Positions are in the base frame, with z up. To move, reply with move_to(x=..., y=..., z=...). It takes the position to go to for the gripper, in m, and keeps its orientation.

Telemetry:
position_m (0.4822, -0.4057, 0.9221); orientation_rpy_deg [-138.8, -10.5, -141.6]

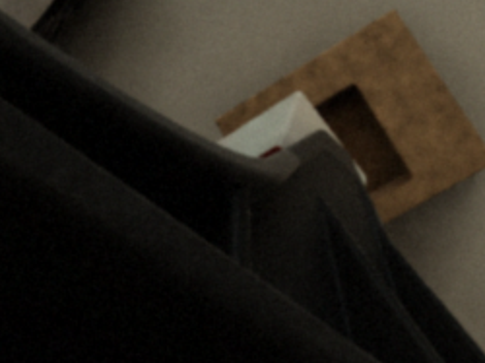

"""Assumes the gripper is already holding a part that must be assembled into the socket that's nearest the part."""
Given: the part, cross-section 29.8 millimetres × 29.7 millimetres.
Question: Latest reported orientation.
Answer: [-138.8, -10.5, -141.6]
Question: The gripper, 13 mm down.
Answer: move_to(x=0.4822, y=-0.4057, z=0.9091)
